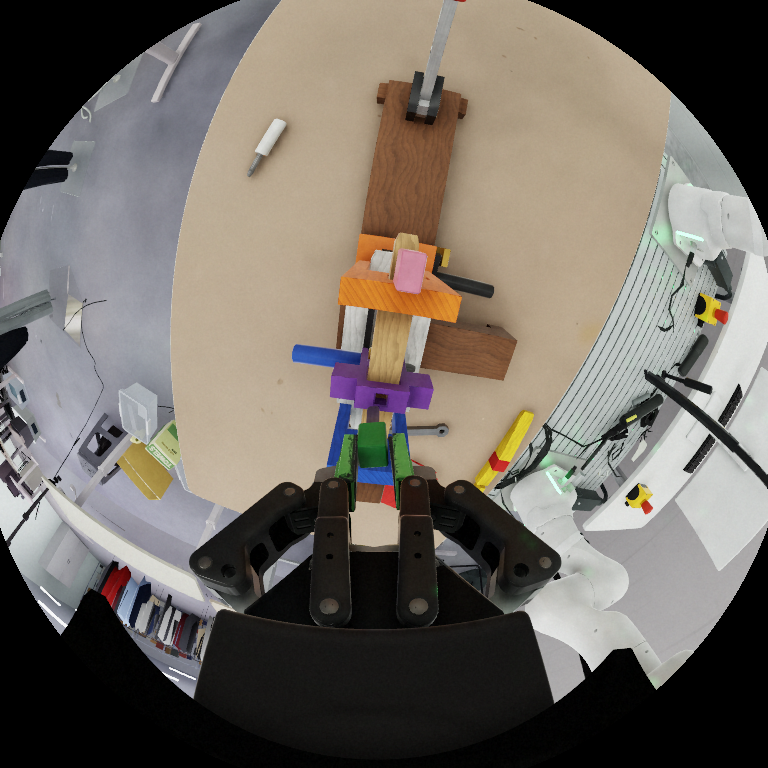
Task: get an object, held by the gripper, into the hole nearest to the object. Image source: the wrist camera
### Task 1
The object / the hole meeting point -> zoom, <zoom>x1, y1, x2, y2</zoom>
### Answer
<zoom>330, 360, 430, 460</zoom>
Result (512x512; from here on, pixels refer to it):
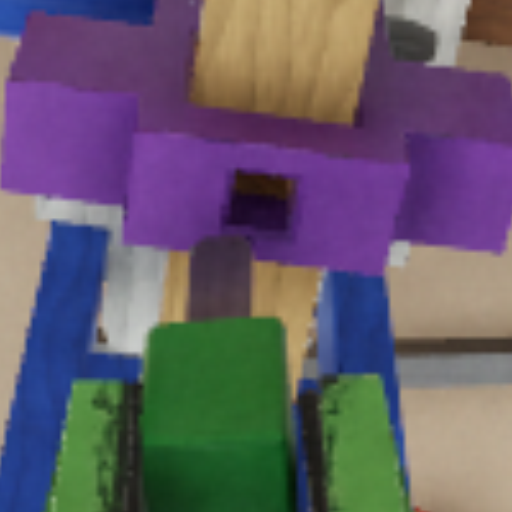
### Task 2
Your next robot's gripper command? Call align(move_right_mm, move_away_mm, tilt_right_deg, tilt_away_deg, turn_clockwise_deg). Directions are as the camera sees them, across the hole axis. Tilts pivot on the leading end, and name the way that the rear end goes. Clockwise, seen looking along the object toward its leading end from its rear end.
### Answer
align(4.9, -6.7, -1, 5, 13)
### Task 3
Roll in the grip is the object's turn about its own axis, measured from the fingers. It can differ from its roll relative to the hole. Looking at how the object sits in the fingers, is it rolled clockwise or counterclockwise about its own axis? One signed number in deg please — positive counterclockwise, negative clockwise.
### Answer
+6
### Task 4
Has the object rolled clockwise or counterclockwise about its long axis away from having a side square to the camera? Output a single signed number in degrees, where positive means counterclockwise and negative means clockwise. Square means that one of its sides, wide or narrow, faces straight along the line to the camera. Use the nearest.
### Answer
+7
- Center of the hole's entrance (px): [262, 205]
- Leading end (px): [224, 251]
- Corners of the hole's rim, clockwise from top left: [232, 171], [303, 180], [292, 239], [222, 230]
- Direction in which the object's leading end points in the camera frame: [-0.02, -0.42, 0.91]
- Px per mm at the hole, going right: 7.6
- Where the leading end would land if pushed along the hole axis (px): [224, 247]
